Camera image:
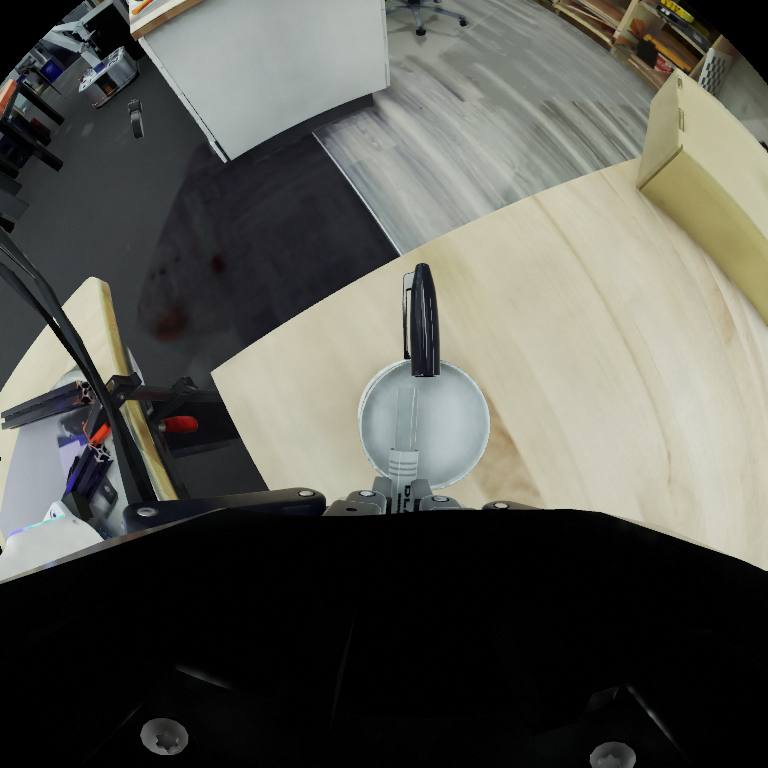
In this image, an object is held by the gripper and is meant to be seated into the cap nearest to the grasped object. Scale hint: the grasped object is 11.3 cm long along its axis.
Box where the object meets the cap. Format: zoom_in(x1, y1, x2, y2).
zoom_in(370, 350, 470, 450)
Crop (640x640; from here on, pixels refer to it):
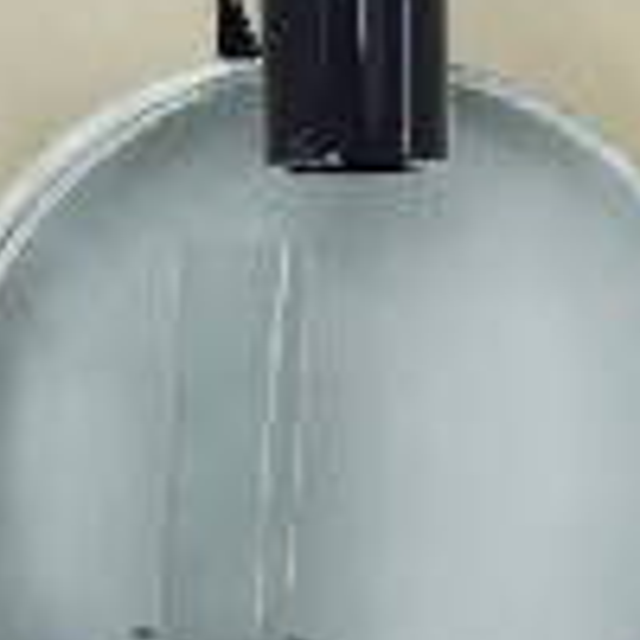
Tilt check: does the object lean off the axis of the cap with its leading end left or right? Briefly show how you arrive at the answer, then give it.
Leading end at (244,244)
20 mm back along its center line: (226,542)
If it were straight, that would be at (247,542)
The difference has a component of 20.6 px left
At about 14.93 px/mm, that's 20.6 / 14.93 = 1.4 mm
Its rear end leans asin(1.4 / 20) = 4° that way, so its leading end points right
So: right
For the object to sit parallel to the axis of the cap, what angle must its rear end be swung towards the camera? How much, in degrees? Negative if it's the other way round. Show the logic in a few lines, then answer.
If it were straight, the object would be seen about 88° from end-on
It's seen about 87° from end-on
Its rear end leans 88 - 87 = 1° towards the camera, so its leading end points away from the camera
So: -1
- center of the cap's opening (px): (357,168)
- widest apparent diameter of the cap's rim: 152 px
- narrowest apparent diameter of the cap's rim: 11 px
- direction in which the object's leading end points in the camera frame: [0.06, -1.00, 0.06]
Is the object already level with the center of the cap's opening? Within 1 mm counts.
no
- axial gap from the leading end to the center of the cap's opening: 5.1 mm
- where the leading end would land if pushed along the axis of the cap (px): (243,168)
